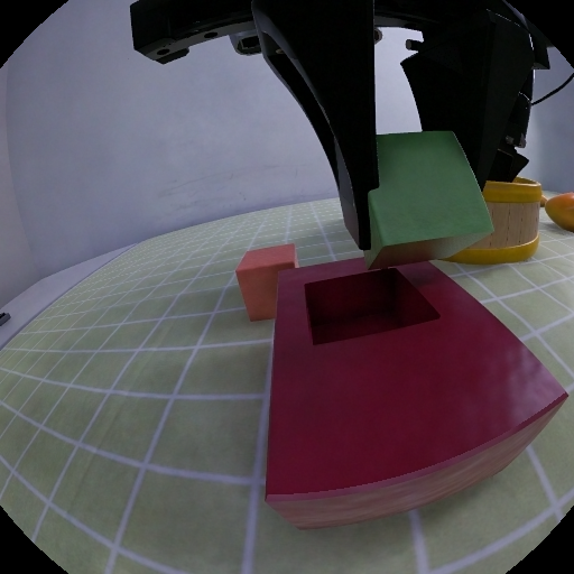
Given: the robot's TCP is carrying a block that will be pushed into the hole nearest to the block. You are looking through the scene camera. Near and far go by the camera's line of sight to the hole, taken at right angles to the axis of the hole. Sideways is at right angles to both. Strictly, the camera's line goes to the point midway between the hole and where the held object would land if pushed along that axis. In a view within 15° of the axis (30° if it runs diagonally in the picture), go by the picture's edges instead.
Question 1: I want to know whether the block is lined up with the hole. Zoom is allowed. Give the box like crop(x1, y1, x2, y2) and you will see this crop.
crop(234, 10, 574, 350)
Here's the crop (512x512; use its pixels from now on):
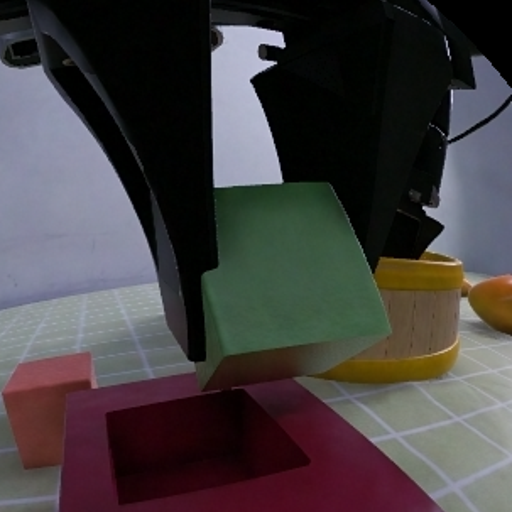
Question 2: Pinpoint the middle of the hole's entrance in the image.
(194, 434)
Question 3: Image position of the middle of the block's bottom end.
(287, 366)
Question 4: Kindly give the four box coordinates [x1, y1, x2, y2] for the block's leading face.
[198, 331, 396, 393]
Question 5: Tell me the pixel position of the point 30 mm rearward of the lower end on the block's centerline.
(249, 242)
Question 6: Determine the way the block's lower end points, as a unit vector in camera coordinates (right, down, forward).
[0.14, 0.98, -0.14]
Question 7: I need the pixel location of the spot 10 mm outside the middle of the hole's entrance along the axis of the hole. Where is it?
(192, 391)
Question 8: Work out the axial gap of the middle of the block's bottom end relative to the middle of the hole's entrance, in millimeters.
13.4 mm
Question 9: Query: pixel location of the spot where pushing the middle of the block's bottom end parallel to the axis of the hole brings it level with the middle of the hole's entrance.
(283, 422)
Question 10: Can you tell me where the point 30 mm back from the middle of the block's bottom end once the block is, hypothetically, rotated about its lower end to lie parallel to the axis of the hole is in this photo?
(281, 218)
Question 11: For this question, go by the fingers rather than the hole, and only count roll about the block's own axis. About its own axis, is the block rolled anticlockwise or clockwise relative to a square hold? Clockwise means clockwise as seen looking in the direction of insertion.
Clockwise
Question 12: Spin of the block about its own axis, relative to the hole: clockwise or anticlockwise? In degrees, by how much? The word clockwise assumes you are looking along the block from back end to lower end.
Clockwise, 6 degrees
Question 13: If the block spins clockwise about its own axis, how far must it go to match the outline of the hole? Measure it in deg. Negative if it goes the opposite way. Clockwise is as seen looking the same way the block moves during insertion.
-6
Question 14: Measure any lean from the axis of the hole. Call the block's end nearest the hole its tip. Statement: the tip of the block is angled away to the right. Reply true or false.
true
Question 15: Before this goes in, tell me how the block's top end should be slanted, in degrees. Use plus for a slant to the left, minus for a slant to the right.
-12°
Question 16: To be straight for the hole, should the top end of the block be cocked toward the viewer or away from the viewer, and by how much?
Toward the viewer, 32°
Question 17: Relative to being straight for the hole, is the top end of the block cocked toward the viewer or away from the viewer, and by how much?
Away from the viewer, 32°
